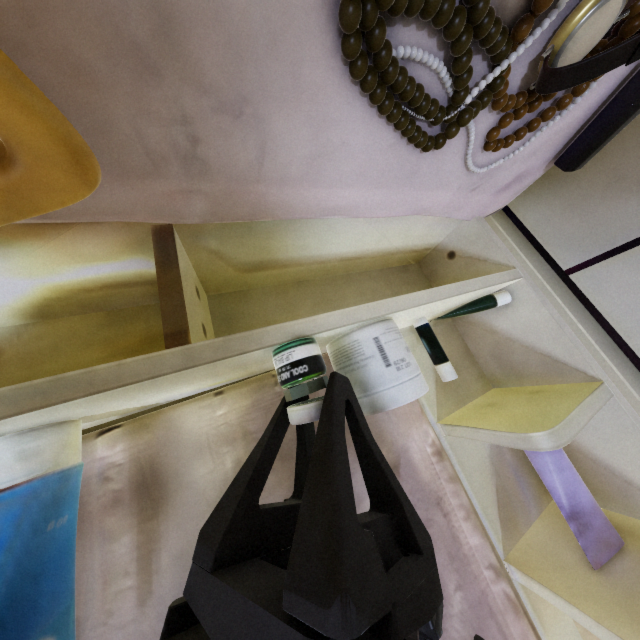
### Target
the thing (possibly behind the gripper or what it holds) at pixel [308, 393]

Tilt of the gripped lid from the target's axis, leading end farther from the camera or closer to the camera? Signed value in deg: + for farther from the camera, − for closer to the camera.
1
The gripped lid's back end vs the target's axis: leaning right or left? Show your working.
Leading end at (314, 399)
10 mm back along its center line: (318, 417)
If it were straight, that would be at (319, 417)
The difference has a component of 1.6 px left
At about 1.77 px/mm, that's 1.6 / 1.77 = 0.9 mm
Its back end leans asin(0.9 / 10) = 5° that way, so its leading end points right
So: left
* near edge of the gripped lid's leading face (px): (314, 401)
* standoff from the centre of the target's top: 4.3 mm
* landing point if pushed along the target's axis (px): (311, 392)
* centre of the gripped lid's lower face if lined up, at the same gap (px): (311, 400)
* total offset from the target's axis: 1.8 mm
